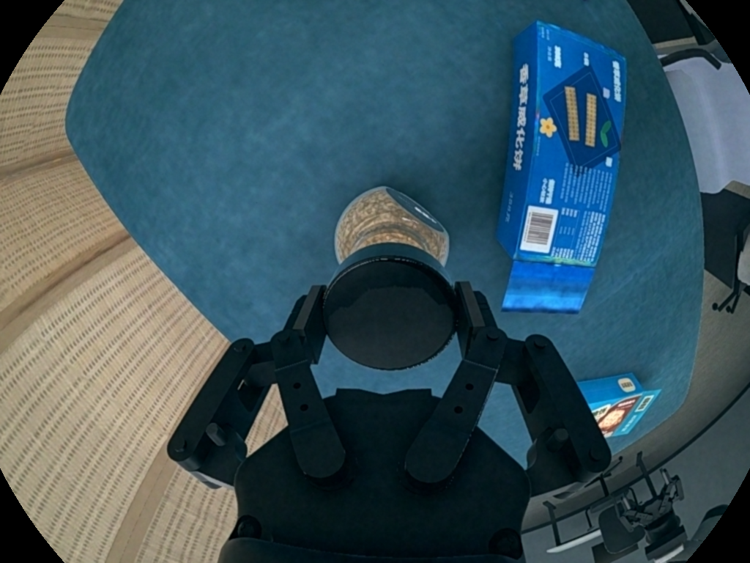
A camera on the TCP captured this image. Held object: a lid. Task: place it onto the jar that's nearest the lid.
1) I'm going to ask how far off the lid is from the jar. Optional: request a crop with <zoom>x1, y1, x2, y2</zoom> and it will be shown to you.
<zoom>250, 100, 510, 360</zoom>
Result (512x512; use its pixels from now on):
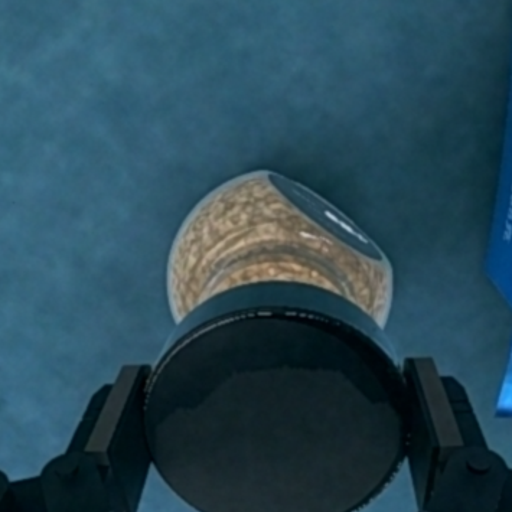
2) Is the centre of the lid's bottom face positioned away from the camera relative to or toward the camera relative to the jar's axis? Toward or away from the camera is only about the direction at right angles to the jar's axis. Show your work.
Leading end at (278, 397), jar at (276, 336)
Gap along the axis ≈ 52.1 mm
Pushed straight on, it lands at (282, 318)
Its miss has a component of 18.5 px toward the camera
Scale that way ≈ 2.59 px/mm
Offset = 18.5 / 2.59 = 7.1 mm
Answer: toward
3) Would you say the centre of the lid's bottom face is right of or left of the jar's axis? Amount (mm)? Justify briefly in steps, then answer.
Leading end at (278, 397), jar at (276, 336)
Gap along the axis ≈ 52.1 mm
Pushed straight on, it lands at (282, 318)
Its miss has a component of 4.8 px right
Scale that way ≈ 2.85 px/mm
Offset = 4.8 / 2.85 = 1.7 mm
Answer: 1.7 mm right
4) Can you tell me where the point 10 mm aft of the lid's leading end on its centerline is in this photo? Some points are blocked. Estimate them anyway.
(277, 417)
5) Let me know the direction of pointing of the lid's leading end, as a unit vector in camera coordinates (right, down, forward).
[0.08, -0.45, 0.89]
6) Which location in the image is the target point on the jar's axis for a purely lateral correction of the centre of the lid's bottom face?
(270, 418)
